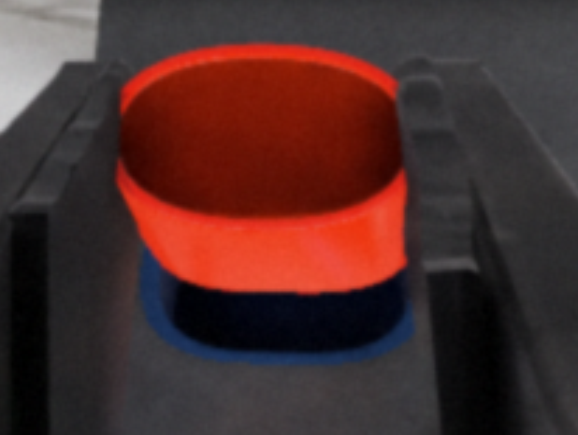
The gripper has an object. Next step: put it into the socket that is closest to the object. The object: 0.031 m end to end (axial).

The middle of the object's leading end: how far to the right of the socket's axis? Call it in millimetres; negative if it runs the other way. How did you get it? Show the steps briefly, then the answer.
Leading end at (283, 206), socket at (285, 274)
Gap along the axis ≈ 24.6 mm
Pushed straight in, it lands at (289, 275)
Its miss has a component of 4.5 px right
Scale that way ≈ 9.15 px/mm
Offset = 4.5 / 9.15 = 0.5 mm
Final answer: +0.5
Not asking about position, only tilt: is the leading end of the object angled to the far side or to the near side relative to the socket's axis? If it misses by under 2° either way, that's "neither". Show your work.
Leading end at (283, 206)
30 mm back along its center line: (263, 137)
If it were straight, that would be at (273, 91)
The difference has a component of 43.2 px to the near side
At about 11.63 px/mm, that's 43.2 / 11.63 = 3.7 mm
Its rear end leans asin(3.7 / 30) = 7° that way, so its leading end points to the far side
Final answer: Far side
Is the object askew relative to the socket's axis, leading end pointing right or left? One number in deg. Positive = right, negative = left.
+2
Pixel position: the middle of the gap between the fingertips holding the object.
(264, 47)
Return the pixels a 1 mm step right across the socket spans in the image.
9.1
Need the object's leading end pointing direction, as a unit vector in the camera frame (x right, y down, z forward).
[0.00, 0.30, 0.96]
